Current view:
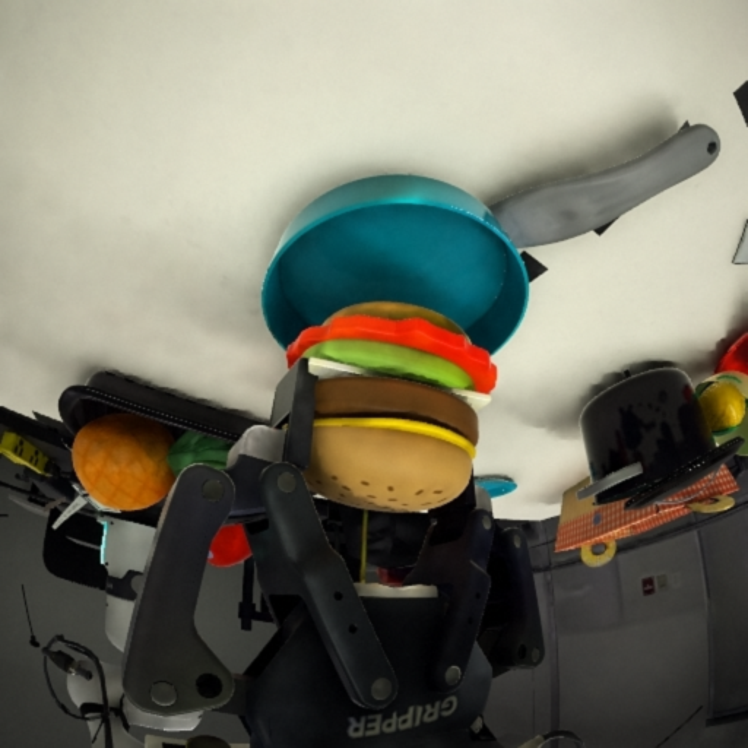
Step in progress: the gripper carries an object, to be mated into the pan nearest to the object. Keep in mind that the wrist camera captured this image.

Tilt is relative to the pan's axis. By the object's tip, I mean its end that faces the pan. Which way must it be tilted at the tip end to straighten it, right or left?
left

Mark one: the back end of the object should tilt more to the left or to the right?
right

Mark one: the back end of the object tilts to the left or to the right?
left

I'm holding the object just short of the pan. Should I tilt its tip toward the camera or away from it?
Away from the camera.

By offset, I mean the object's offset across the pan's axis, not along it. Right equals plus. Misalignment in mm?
-1 mm

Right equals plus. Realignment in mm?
1 mm
